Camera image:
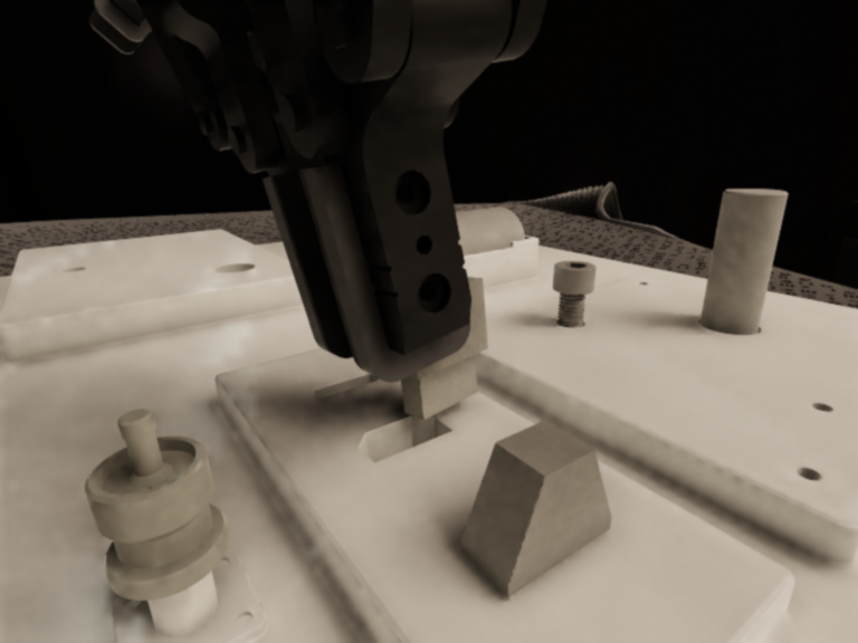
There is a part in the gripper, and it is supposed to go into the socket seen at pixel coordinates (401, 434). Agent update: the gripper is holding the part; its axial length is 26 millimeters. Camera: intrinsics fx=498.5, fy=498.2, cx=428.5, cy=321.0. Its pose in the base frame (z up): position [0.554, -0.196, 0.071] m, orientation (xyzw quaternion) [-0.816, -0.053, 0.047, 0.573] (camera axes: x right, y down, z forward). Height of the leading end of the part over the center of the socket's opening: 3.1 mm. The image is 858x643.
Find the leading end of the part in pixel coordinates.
[438, 400]
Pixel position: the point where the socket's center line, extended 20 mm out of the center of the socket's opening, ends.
[398, 344]
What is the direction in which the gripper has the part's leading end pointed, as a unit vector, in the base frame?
[0.09, -0.06, -0.99]
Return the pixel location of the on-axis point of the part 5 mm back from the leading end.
[436, 379]
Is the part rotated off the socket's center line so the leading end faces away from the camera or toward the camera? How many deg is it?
5 deg toward
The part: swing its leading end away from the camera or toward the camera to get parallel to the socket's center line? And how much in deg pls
5 deg away
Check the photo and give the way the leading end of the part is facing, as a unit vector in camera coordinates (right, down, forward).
[0.10, 0.96, 0.26]
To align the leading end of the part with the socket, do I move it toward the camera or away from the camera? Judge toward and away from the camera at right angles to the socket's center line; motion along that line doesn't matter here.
toward
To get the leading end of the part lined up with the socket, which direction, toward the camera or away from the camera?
toward
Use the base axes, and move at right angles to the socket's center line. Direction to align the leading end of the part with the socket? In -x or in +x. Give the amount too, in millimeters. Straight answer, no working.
6.6 mm -x
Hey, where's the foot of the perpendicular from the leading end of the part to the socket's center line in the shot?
[401, 421]
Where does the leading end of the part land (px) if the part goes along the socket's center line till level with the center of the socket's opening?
[439, 413]
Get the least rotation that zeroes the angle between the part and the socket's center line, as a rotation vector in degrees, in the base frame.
[4, 5, 0]
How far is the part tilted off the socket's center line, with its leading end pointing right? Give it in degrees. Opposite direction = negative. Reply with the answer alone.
5
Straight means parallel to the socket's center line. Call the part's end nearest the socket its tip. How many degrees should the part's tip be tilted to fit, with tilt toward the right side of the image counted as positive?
-5°
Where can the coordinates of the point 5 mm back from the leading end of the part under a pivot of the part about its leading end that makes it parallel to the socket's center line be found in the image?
[438, 380]
